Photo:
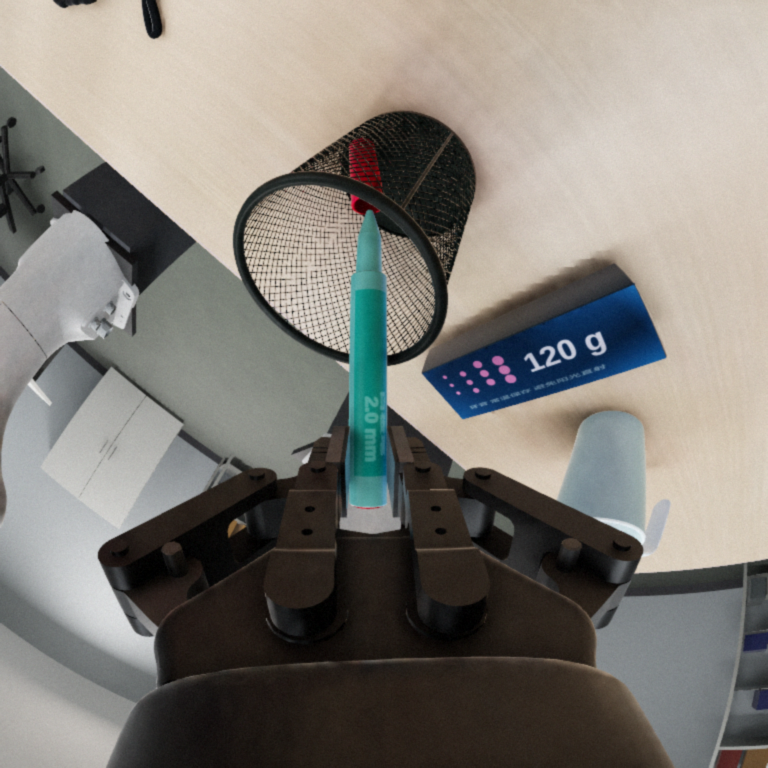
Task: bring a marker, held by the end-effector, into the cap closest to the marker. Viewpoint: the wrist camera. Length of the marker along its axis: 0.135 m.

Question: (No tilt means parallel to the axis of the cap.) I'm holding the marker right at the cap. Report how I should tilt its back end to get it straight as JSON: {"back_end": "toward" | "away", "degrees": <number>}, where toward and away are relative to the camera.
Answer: {"back_end": "toward", "degrees": 5}
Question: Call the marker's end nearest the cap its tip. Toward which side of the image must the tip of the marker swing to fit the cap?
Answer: Left
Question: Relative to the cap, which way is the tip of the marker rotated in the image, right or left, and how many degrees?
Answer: Right, 6 degrees
